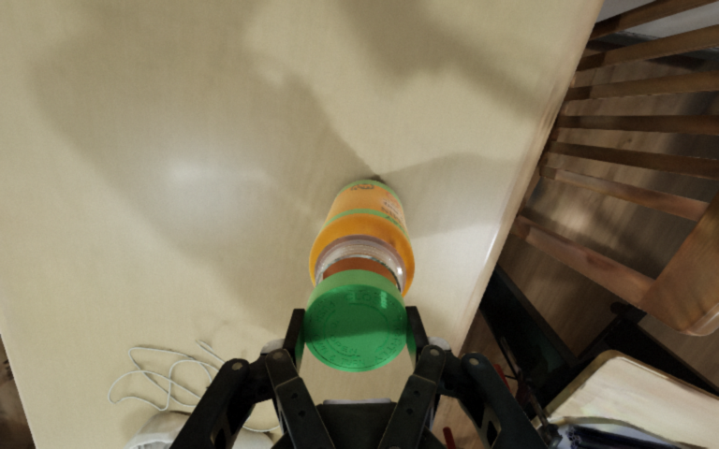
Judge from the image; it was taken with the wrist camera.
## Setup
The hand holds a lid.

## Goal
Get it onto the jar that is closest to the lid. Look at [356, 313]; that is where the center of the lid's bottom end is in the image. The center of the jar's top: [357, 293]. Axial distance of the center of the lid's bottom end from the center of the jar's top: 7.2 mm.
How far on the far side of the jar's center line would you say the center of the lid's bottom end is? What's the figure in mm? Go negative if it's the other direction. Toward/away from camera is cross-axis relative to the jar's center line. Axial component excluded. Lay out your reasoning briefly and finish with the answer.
Leading end at [356, 313], jar at [357, 293]
Gap along the axis ≈ 7.2 mm
Pushed straight on, it lands at [356, 307]
Its miss has a component of 13.9 px to the far side
Scale that way ≈ 1.17 px/mm
Offset = 13.9 / 1.17 = 11.9 mm
Final answer: 11.9
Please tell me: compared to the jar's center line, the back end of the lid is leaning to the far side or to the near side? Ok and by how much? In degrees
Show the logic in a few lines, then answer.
If it were straight, the lid would be seen about 38° from end-on
It's seen about 37° from end-on
Its back end leans 38 - 37 = 1° to the near side, so its leading end points to the far side
Final answer: Near side, 1°
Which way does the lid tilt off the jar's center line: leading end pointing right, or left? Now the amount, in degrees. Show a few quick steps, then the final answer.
Leading end at [356, 313]
10 mm back along its center line: [356, 322]
If it were straight, that would be at [354, 322]
The difference has a component of 1.1 px right
At about 1.48 px/mm, that's 1.1 / 1.48 = 0.7 mm
Its back end leans asin(0.7 / 10) = 4° that way, so its leading end points left
Final answer: Left, 4°
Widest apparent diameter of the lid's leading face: 99 px
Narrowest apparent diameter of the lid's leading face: 82 px
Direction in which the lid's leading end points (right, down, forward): [-0.02, -0.34, 0.94]
